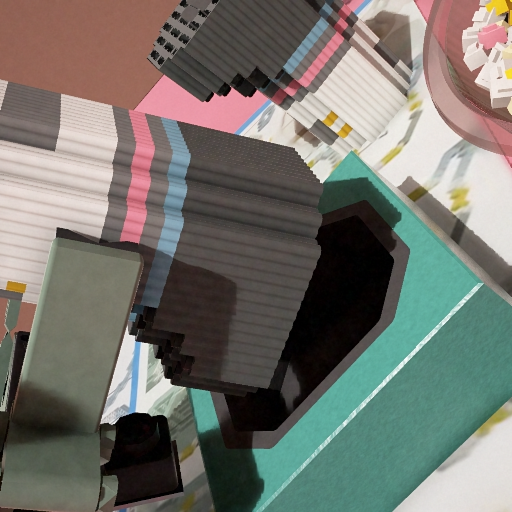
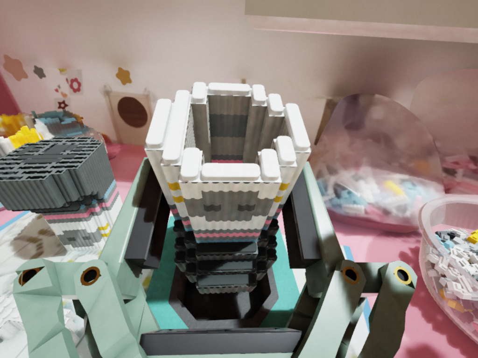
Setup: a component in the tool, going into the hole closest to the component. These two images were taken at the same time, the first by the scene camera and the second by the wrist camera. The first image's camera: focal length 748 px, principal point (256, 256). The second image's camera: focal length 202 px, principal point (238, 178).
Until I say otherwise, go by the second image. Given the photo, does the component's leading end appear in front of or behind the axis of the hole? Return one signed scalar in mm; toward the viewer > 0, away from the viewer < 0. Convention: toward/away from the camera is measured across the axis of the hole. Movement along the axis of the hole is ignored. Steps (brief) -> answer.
The second image: leading end at (225, 235), hole at (224, 263)
The first image: leading end at (268, 272), hole at (297, 320)
Let g be the gap along the axis, d the offset away from the second image's camera, and s the offset to the right in the second image
s ≈ 0.4 mm
In the second image it looks 19.5 mm out along the axis: 0.56 g + 0.83 d = 19.5
In the first image it looks 16.6 mm out along the axis: 0.84 g - 0.18 d - 0.51 s = 16.6
Solving: g = 21.9 mm, d = 8.7 mm
Answer: -8.7
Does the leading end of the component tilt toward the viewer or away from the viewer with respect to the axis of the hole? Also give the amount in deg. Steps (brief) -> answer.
If it were straight, the component would be seen about 41° from end-on
It's seen about 18° from end-on
Its back end leans 41 - 18 = 23° toward the viewer, so its leading end points away from the viewer
Answer: away, 23°
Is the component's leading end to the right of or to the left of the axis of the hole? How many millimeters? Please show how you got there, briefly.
Leading end at (225, 235), hole at (224, 263)
Gap along the axis ≈ 21.8 mm
Pushed straight in, it lands at (225, 253)
Its miss has a component of 0.5 px to the right
Scale that way ≈ 1.23 px/mm
Offset = 0.5 / 1.23 = 0.4 mm
Answer: right, 0.4 mm
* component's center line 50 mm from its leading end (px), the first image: (120, 243)
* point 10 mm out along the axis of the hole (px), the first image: (276, 307)
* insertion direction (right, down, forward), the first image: [0.74, 0.50, 0.46]
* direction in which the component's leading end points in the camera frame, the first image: [0.93, 0.18, 0.33]
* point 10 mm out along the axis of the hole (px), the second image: (224, 255)
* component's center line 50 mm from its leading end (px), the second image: (227, 207)
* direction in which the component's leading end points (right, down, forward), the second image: [-0.07, 0.56, 0.83]
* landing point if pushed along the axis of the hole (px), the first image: (315, 303)
